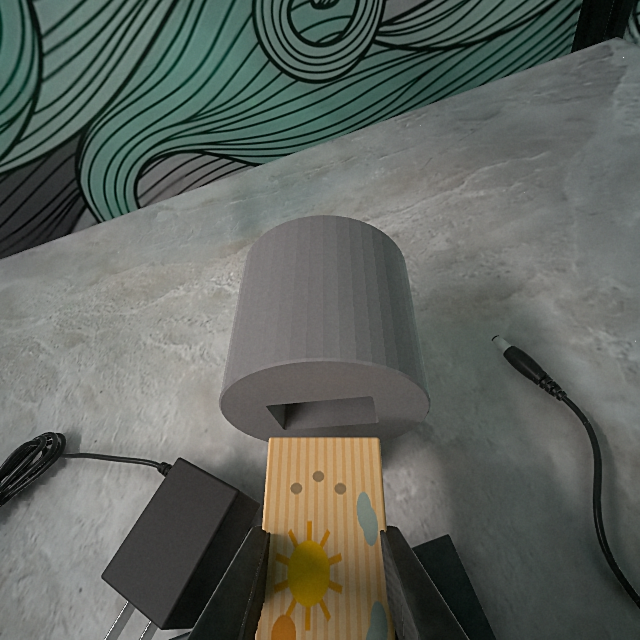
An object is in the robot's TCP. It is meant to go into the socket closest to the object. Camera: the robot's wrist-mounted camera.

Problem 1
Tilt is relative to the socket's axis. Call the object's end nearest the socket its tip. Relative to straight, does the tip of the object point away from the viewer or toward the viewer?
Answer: toward
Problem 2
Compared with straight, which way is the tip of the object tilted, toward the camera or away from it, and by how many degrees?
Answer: Toward the camera, 5°
